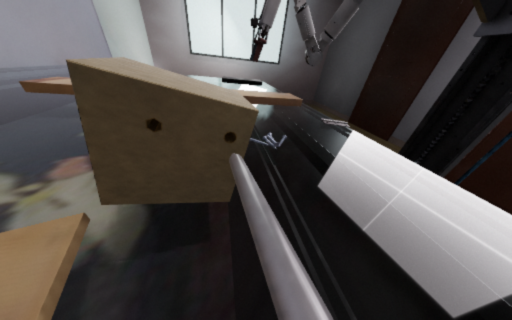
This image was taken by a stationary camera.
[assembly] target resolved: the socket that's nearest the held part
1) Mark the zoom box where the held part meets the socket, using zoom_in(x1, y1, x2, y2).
zoom_in(170, 80, 320, 230)
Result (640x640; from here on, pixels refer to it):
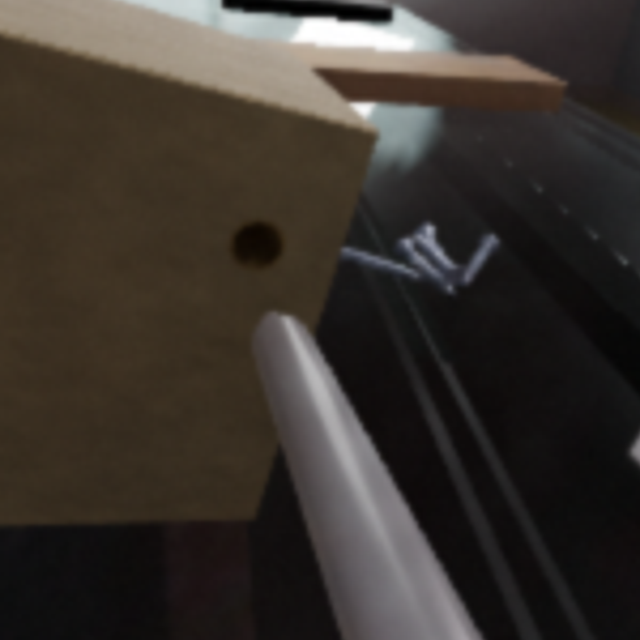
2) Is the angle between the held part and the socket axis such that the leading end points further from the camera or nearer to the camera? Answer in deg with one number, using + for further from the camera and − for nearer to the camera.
13
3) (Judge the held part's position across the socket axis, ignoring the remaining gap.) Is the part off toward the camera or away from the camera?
toward the camera
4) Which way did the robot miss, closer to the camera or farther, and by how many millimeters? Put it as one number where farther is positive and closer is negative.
-4.1 mm
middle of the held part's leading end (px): (271, 321)
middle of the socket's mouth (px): (257, 246)
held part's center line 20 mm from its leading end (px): (312, 417)
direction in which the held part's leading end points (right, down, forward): [-0.27, -0.35, 0.89]
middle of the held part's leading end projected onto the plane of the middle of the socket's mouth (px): (234, 222)
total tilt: 13°
